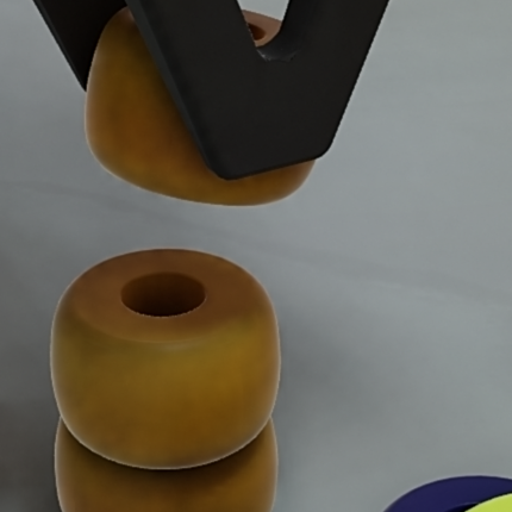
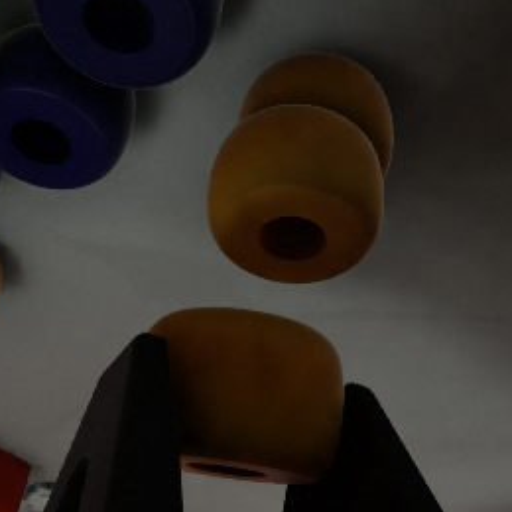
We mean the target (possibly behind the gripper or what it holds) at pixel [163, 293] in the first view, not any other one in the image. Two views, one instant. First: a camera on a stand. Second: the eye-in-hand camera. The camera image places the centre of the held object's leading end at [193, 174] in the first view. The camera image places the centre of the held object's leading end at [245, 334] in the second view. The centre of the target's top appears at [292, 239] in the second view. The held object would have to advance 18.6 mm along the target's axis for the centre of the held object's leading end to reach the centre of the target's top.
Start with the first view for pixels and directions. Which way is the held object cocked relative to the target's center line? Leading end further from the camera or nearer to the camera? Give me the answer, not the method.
Nearer

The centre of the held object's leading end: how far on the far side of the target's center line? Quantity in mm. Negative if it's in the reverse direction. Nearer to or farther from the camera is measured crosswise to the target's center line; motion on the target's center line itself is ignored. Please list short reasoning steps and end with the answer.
The first view: leading end at [193, 174], target at [163, 293]
The second view: leading end at [245, 334], target at [292, 239]
Let g be the gap along the axis, d the offset away from the first view's camera, and s the offset to the right in the first view
s ≈ 4.1 mm
In the first view it looks 14.1 mm out along the axis: 0.86 g + 0.51 d = 14.1
In the second view it looks -5.6 mm across the axis (right is positive): 0.58 d - 0.82 s = -5.6
Solving: g = 18.7 mm, d = -3.9 mm
Final answer: -3.9

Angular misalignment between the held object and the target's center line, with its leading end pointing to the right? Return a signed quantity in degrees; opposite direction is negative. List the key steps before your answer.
Leading end at [193, 174]
10 mm back along its center line: [208, 95]
If it were straight, that would be at [191, 100]
The difference has a component of 17.3 px to the right
At about 8.44 px/mm, that's 17.3 / 8.44 = 2.0 mm
Its tail end leans asin(2.0 / 10) = 12° that way, so its leading end points to the left
Final answer: -12
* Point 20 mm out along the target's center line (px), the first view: [158, 150]
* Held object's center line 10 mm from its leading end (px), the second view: [235, 405]
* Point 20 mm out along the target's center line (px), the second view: [284, 348]
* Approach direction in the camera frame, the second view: [0.08, -0.78, 0.63]
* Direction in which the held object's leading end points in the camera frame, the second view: [0.13, -0.92, 0.38]
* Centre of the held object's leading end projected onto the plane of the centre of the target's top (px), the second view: [256, 234]
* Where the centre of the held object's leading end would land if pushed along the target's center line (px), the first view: [197, 308]

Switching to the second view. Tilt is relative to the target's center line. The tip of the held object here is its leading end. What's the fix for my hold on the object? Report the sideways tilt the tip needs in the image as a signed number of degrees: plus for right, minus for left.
-2°

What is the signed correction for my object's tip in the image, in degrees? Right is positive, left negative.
-2°
